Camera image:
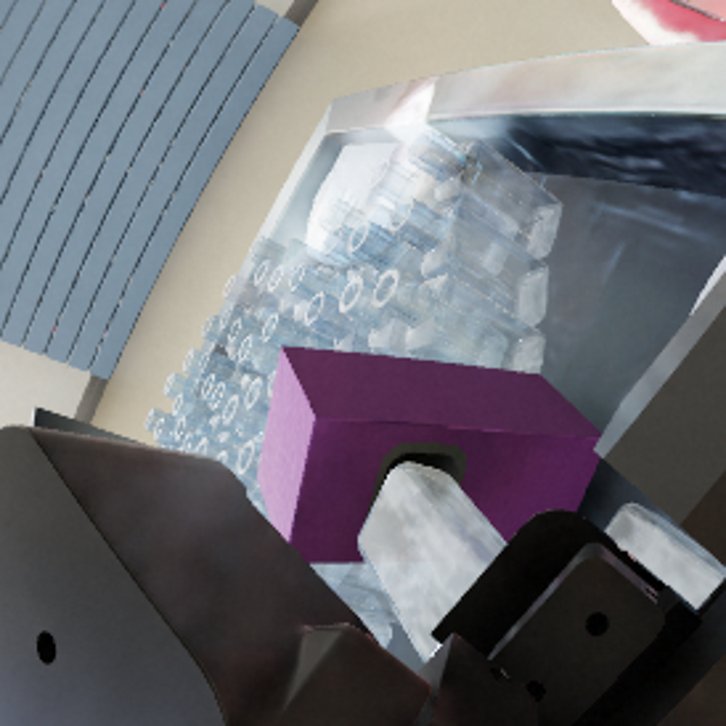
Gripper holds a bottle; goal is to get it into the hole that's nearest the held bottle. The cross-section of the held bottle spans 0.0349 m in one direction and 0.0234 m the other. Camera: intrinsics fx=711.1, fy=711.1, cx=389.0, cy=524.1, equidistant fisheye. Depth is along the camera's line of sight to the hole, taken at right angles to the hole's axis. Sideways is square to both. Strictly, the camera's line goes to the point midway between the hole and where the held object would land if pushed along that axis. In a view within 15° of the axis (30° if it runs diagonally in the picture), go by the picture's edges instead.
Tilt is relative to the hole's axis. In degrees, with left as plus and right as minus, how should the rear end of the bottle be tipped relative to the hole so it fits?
+4°
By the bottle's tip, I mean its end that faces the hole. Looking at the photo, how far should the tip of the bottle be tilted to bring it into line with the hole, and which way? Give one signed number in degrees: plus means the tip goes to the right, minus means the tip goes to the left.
4°
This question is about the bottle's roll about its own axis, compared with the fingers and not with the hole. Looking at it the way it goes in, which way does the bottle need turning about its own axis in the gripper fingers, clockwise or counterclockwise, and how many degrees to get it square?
14° clockwise
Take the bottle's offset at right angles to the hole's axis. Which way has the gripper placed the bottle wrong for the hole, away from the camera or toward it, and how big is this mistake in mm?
Toward the camera, 2 mm.
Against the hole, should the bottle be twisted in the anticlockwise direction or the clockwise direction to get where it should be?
anticlockwise
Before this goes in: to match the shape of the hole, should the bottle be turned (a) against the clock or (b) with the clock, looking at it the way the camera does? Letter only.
a
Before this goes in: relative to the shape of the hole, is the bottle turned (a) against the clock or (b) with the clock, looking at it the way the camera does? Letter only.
b
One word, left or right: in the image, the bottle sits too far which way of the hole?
left
